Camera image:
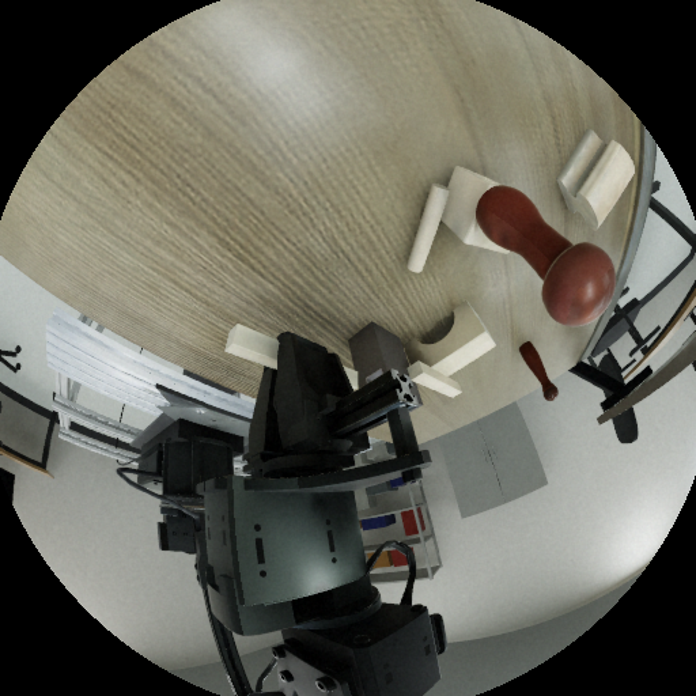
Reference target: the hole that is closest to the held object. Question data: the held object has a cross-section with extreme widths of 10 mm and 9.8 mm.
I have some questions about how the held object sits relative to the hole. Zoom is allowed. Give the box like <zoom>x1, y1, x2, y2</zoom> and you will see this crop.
<zoom>280, 320, 420, 460</zoom>
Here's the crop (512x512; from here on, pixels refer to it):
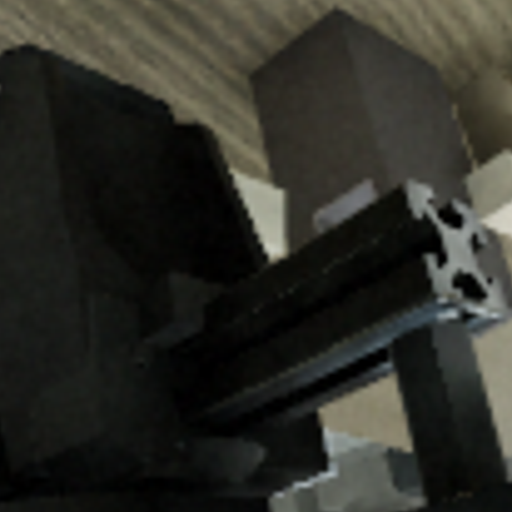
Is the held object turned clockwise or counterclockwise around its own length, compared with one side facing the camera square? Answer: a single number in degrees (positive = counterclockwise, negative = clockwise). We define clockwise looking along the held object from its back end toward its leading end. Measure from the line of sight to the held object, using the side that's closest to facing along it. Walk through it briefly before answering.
Across its leading end, its midline runs from [261, 259] to [262, 196]
Square to the camera, that would run from [251, 258] to [273, 196]
So it's rolled about 26° counterclockwise
Final answer: 26
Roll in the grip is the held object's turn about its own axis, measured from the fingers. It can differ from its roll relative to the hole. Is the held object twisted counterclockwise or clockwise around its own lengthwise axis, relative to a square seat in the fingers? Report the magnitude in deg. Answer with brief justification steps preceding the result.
Across its leading end, its midline runs from [261, 259] to [262, 196]
Square in the fingers, that would run from [267, 256] to [257, 199]
So it's rolled about 14° clockwise
Final answer: Clockwise, 14°
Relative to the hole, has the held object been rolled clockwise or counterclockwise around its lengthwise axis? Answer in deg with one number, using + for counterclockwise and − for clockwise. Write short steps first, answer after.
Across its leading end, its midline runs from [261, 259] to [262, 196]
Matched to the hole, that would run from [267, 256] to [256, 199]
So it's rolled about 15° clockwise
Final answer: -15
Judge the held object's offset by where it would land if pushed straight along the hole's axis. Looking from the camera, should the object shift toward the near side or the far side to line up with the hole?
Near side
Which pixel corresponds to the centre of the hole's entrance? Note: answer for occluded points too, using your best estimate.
[350, 230]
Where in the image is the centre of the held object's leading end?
[262, 227]
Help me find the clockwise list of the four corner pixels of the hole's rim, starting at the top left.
[317, 216], [367, 183], [385, 244], [332, 276]
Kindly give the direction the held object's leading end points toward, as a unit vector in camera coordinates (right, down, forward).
[0.71, 0.33, 0.62]
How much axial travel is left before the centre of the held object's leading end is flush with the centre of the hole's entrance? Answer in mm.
15.7 mm
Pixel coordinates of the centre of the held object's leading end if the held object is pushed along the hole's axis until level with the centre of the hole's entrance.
[329, 249]
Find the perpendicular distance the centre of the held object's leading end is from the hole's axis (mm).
4.9 mm
